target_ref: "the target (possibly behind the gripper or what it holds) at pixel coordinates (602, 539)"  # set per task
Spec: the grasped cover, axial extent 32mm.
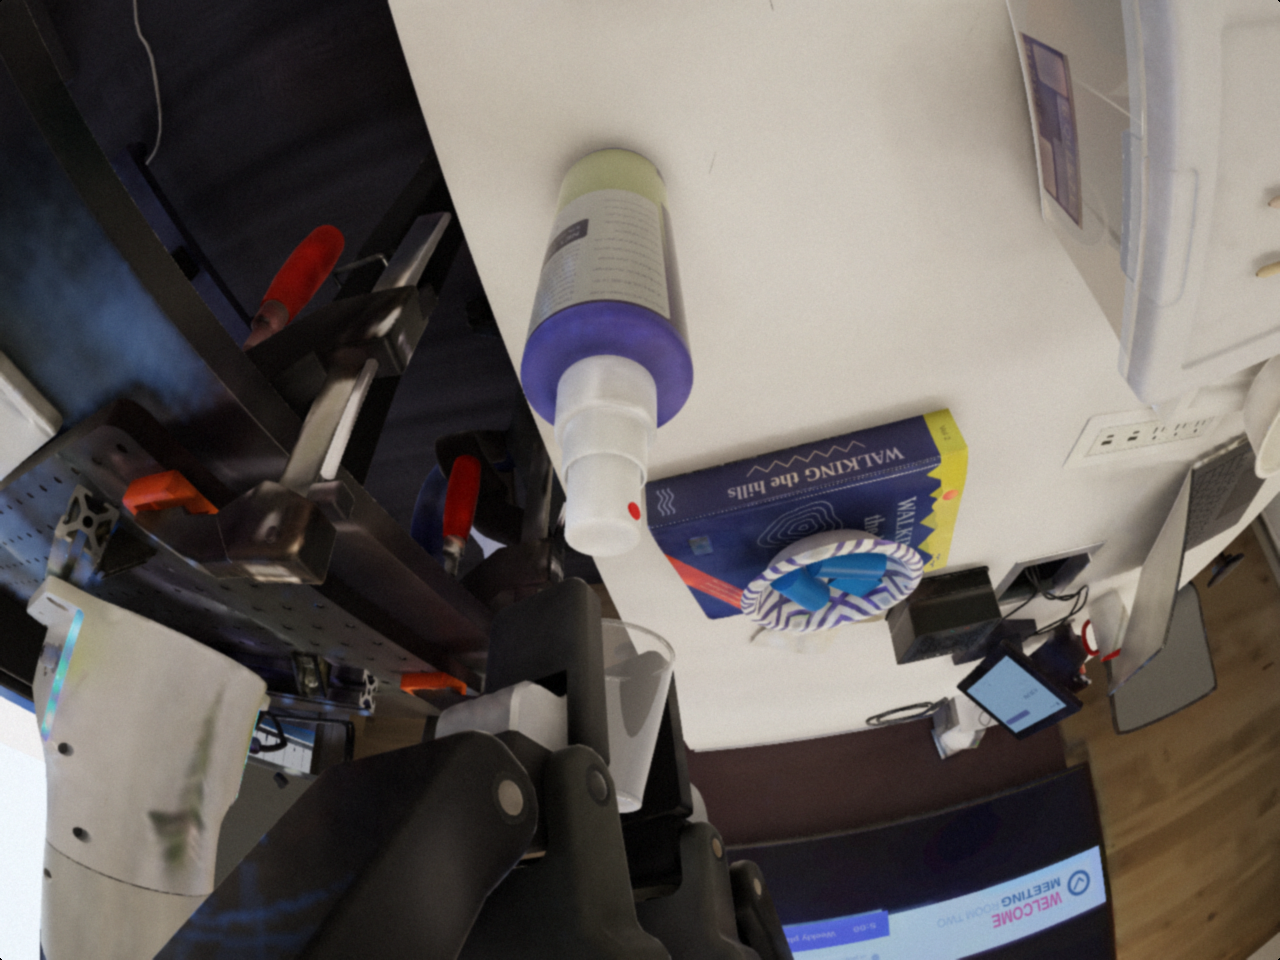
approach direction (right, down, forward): [-0.02, -0.80, 0.60]
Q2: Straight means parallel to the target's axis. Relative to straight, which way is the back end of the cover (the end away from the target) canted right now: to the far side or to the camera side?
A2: Camera side
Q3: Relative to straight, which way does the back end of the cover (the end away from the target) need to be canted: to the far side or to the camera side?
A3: Far side
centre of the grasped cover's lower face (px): [611, 650]
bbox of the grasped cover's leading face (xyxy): [548, 617, 675, 678]
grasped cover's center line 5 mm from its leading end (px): [608, 672]
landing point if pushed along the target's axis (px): [611, 535]
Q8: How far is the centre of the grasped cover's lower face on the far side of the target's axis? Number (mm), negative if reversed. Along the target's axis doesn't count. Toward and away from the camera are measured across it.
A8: -2
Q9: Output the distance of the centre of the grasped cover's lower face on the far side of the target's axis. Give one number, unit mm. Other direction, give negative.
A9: -2
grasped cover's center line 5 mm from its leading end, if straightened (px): [611, 674]
